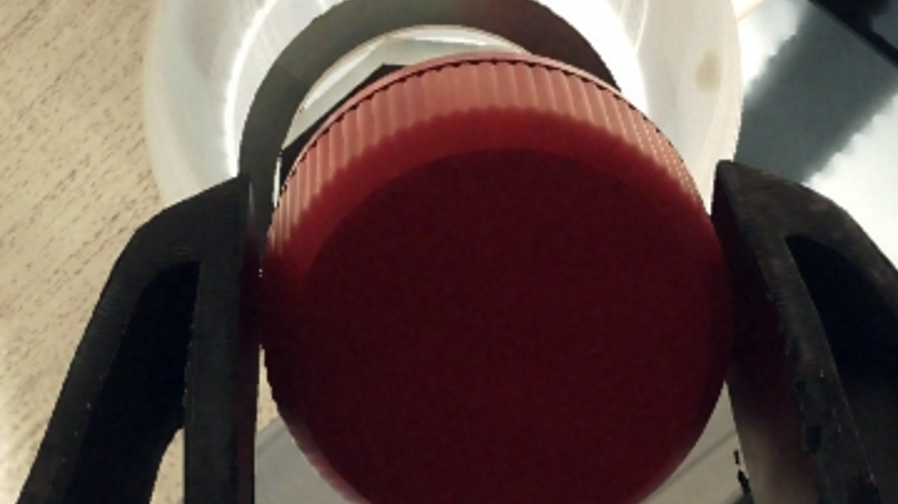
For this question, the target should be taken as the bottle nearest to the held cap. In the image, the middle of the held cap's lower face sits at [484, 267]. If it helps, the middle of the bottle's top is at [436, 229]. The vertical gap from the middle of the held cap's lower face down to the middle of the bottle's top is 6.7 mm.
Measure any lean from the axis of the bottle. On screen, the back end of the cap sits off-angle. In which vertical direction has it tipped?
Down

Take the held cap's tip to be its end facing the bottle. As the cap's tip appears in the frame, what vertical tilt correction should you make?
Tip tilted down

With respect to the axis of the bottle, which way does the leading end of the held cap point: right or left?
left

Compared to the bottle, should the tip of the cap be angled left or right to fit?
Right.

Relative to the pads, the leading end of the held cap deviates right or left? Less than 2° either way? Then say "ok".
ok

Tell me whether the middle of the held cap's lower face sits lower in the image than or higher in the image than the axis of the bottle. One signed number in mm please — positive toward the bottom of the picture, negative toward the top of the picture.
1.1

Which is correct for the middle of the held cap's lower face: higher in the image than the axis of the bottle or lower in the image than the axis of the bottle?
lower

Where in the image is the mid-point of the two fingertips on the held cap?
[486, 238]

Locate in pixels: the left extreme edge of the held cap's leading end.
[267, 267]

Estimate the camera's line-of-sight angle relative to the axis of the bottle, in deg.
13.9°

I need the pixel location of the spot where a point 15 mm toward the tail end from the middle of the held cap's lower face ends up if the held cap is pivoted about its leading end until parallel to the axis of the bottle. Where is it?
[489, 329]
